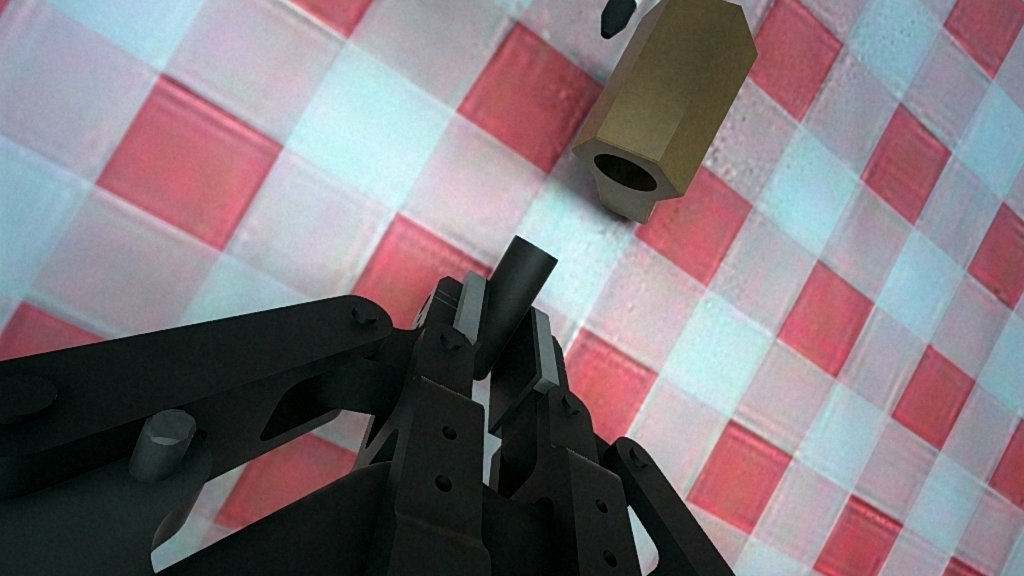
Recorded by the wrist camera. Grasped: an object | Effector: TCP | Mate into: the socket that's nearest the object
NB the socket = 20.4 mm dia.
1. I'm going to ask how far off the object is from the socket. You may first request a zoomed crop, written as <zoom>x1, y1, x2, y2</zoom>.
<zoom>390, 10, 720, 340</zoom>
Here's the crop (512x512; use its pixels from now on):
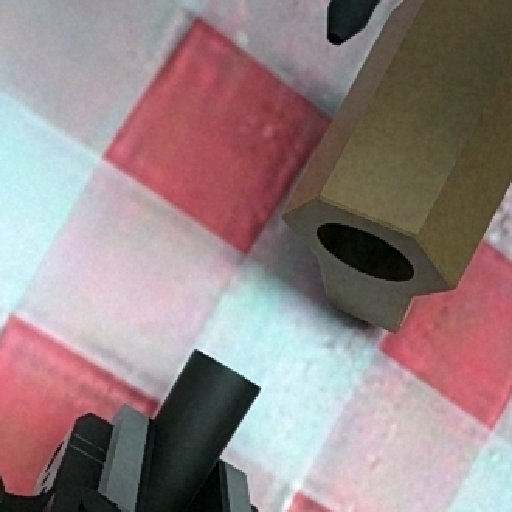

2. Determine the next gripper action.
Tilt the object's tail end 3° right and 6° toward the camera, pivoting on its leading end. Move the object 12.6 mm right. Then guide it straight in.
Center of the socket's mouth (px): [364, 253]
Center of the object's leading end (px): [228, 368]
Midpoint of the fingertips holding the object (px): [156, 491]
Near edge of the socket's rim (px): [376, 236]
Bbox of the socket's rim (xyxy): [316, 223, 414, 281]
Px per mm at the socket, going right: 5.2
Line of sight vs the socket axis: 70°
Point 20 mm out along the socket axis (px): [315, 344]
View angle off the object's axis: 88°
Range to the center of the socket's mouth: 14.8 cm
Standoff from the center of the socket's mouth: 32.0 mm
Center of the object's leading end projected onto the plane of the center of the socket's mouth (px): [306, 221]
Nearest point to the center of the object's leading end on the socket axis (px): [286, 400]
